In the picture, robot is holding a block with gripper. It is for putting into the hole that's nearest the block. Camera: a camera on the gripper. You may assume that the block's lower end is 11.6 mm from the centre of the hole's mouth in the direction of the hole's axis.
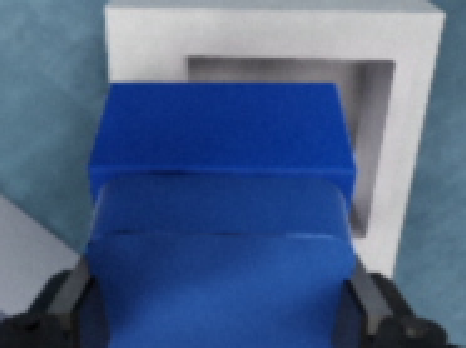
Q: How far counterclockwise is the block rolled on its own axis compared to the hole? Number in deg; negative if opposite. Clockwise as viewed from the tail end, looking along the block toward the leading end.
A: 1.1

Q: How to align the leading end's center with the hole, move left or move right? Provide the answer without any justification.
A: Right

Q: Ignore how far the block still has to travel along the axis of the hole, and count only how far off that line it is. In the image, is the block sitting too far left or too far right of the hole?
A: Left

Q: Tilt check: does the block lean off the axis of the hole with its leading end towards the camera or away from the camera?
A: Towards

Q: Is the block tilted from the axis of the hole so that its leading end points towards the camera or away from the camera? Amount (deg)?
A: Towards, 13.0 degrees

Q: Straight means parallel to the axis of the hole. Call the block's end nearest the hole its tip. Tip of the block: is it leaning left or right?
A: Right.

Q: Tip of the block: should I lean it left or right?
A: Left.

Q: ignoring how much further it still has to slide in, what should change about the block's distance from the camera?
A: make it farther

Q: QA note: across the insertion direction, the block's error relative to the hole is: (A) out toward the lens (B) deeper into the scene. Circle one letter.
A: A
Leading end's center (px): (221, 168)
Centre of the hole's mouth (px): (280, 154)
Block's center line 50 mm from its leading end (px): (219, 294)
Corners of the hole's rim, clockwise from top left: (181, 55), (396, 60), (365, 239), (182, 233)
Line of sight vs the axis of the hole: 26.1 degrees
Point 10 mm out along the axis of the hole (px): (283, 167)
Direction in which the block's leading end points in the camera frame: [0.04, -0.66, 0.75]
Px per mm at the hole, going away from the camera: 2.7
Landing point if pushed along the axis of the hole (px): (221, 152)
